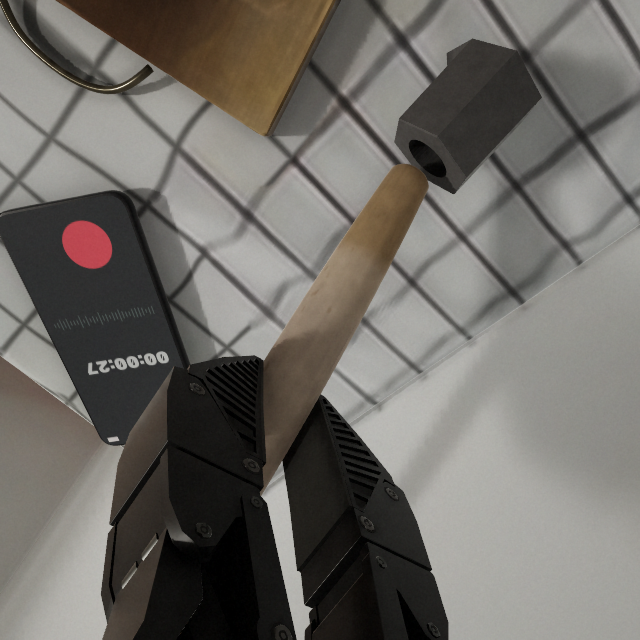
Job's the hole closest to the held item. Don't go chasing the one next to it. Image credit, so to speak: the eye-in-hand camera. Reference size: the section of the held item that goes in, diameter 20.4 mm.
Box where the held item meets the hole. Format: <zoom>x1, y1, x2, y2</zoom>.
<zoom>290, 100, 510, 320</zoom>
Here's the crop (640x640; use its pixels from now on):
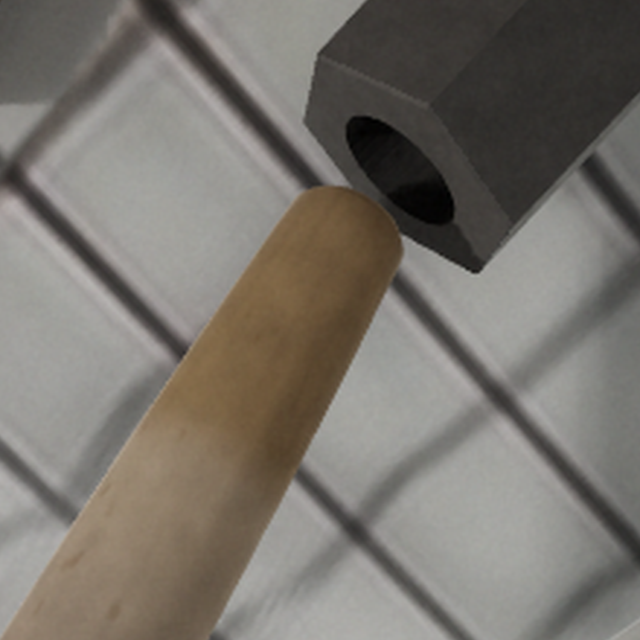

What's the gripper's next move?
Swing the held item's rear end 11° left and 12° farther from the camera, pivoting on its leading end. Then push it straight in.
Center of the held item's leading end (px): (356, 215)
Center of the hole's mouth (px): (399, 171)
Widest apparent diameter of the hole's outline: 144 px
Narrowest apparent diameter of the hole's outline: 58 px
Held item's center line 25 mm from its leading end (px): (273, 354)
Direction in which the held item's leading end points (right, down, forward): [0.51, -0.85, 0.15]

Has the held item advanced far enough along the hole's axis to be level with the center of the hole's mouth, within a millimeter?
No
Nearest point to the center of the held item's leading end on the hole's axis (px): (357, 216)
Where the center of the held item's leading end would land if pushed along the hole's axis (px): (398, 170)
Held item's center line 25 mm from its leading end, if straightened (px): (239, 341)
